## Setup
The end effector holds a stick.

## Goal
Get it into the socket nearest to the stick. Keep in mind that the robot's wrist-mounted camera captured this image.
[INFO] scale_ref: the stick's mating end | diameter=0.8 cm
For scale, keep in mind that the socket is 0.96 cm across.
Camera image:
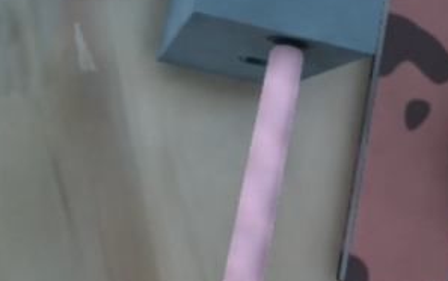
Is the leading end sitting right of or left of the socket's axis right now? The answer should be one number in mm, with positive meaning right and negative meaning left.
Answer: -0.2
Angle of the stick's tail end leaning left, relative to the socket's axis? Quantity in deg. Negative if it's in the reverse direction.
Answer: +0.5
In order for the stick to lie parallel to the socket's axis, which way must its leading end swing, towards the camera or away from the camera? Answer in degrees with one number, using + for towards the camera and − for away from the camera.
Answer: +9.2
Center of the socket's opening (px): (290, 42)
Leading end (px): (288, 49)
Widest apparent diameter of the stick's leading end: 32 px
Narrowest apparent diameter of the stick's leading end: 12 px
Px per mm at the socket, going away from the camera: 0.9
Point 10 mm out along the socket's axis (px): (282, 83)
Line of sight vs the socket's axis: 77.6 degrees
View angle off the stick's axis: 69.0 degrees
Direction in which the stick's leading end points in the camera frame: [0.18, -0.94, 0.29]
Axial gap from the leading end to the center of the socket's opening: 1.6 mm
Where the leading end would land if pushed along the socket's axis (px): (289, 42)
